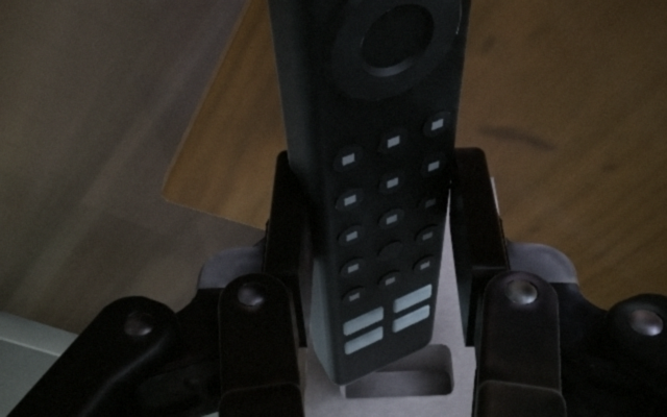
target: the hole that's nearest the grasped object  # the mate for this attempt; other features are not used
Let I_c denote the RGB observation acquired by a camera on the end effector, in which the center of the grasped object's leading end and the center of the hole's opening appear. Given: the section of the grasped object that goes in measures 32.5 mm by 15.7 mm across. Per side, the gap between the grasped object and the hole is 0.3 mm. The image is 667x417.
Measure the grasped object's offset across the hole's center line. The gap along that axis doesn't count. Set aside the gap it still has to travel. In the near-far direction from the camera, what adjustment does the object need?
Move it nearer the camera.

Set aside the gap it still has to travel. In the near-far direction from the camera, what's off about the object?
It's too far from the camera.

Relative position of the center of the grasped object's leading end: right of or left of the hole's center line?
Left

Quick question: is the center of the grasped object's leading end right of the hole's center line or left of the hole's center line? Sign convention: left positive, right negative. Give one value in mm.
6

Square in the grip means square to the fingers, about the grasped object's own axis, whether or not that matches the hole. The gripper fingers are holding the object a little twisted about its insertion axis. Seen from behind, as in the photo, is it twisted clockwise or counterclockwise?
Counterclockwise

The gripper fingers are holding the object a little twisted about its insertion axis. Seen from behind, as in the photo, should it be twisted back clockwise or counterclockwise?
Clockwise

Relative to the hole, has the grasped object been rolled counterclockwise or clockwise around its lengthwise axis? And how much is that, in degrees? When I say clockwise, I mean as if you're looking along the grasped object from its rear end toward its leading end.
Counterclockwise, 27°

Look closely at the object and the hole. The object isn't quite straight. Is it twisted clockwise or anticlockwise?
anticlockwise

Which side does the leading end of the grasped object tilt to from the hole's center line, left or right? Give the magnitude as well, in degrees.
Left, 4°

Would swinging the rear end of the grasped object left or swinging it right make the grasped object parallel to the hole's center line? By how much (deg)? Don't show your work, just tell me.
Left, 4°

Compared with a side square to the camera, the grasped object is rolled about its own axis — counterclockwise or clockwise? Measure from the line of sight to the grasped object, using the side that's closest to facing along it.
Counterclockwise

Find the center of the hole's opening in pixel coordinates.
[395, 370]

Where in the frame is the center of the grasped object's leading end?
[373, 348]

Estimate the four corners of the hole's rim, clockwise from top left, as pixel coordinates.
[340, 348], [450, 343], [455, 394], [339, 399]

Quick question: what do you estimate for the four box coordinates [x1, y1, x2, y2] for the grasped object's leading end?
[316, 308, 430, 391]

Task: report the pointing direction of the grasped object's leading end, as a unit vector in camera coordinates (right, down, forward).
[0.04, 0.62, 0.78]

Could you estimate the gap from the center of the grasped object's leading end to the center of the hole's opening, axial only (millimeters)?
8 mm

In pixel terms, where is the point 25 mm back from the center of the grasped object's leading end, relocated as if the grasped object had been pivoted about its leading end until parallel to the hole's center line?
[367, 302]

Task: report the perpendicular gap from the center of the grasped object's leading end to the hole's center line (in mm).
7 mm
